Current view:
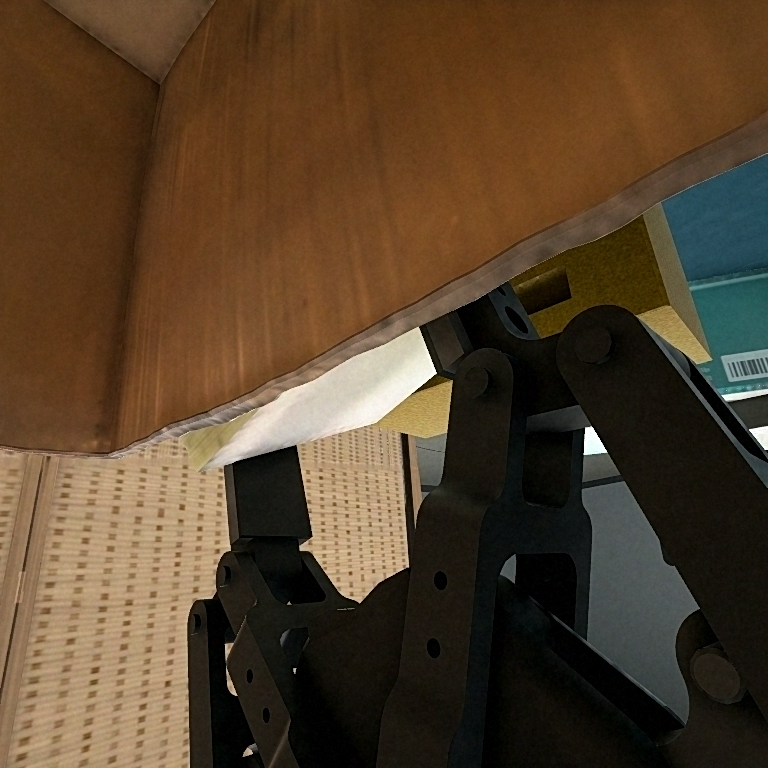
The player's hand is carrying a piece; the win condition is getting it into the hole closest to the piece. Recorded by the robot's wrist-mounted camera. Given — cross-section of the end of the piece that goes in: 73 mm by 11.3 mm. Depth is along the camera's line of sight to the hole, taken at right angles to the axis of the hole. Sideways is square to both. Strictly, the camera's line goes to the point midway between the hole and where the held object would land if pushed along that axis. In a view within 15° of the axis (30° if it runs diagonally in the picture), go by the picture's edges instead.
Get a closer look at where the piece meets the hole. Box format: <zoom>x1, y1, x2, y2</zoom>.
<zoom>230, 110, 690, 570</zoom>
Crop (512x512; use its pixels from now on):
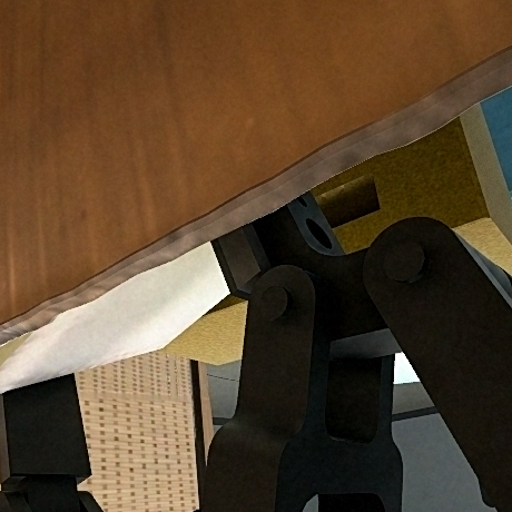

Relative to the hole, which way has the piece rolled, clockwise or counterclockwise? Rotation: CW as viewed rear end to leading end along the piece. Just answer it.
counterclockwise

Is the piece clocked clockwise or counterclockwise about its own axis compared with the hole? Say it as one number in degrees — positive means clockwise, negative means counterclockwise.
-18

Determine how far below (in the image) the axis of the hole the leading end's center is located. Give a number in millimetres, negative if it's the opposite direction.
16.2

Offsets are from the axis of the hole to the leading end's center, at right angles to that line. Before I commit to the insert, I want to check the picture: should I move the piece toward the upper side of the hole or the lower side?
Move it toward the upper side in the picture.

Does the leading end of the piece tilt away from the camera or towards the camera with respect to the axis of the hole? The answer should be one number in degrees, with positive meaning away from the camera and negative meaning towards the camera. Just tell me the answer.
15

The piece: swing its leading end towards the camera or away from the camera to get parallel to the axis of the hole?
towards

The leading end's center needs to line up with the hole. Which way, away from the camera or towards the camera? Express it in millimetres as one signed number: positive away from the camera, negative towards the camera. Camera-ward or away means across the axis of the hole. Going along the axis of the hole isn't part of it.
-1.3

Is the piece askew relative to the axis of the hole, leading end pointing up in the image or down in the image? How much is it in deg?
13 deg up

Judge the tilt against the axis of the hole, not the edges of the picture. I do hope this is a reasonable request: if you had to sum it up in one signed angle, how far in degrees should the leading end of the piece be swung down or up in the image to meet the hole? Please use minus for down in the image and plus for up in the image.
-13°
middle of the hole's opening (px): (264, 237)
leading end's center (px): (225, 275)
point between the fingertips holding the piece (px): (111, 266)
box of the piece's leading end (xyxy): [147, 185, 324, 348]
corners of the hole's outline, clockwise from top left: (177, 259), (372, 171), (380, 209), (179, 290)
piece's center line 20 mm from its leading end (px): (189, 278)
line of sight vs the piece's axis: 31 deg
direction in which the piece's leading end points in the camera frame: [0.59, -0.09, 0.80]
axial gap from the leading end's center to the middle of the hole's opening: 7.3 mm
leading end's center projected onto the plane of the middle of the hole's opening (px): (238, 281)
